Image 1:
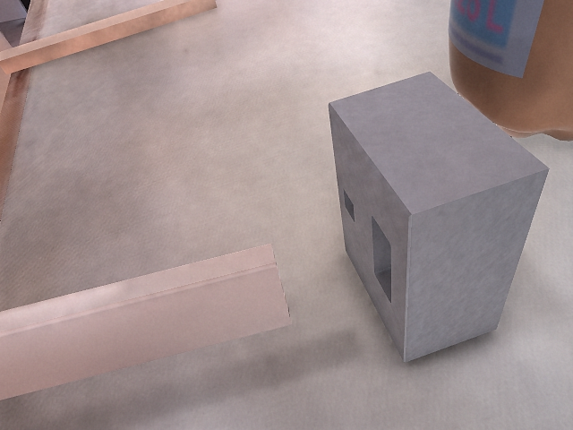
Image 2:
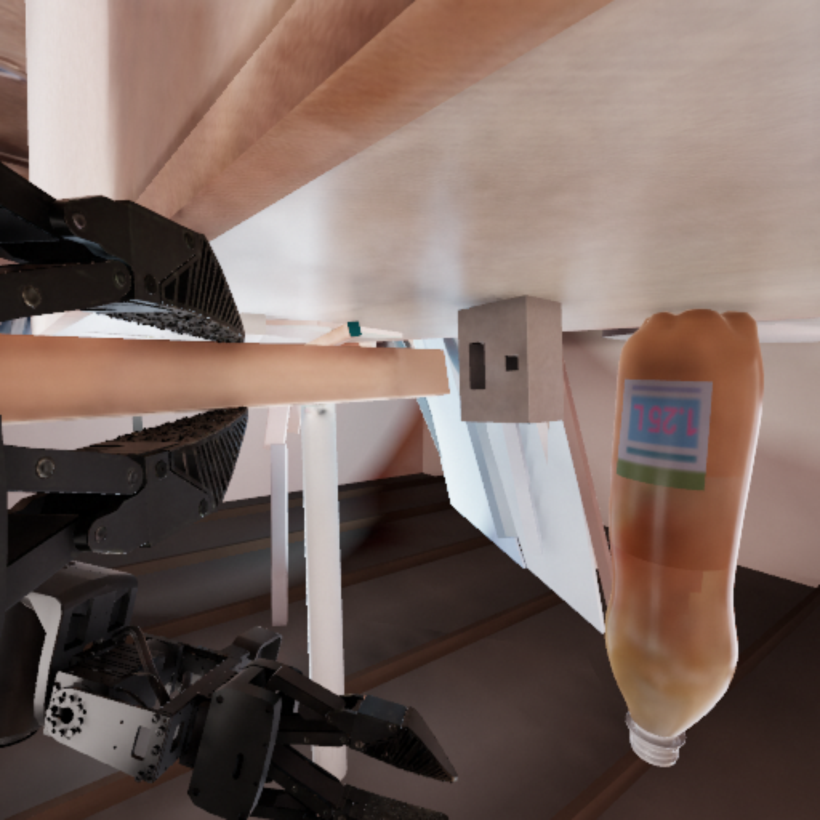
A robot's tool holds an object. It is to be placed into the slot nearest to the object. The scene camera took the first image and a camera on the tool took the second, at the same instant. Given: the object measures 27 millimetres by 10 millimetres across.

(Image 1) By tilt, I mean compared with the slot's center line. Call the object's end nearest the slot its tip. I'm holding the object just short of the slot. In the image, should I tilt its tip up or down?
Up
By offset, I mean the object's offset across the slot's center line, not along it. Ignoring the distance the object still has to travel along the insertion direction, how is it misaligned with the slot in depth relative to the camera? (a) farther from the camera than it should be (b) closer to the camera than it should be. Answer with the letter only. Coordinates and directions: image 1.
b
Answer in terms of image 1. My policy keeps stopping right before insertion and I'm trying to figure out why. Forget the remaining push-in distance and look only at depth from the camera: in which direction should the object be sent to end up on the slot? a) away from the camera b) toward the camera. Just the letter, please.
a
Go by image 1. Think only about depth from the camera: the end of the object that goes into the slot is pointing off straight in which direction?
Toward the camera
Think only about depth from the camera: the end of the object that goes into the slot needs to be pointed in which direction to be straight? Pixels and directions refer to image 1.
Away from the camera
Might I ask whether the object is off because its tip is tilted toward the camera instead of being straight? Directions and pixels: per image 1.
Yes
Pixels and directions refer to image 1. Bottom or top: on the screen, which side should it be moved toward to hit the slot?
bottom
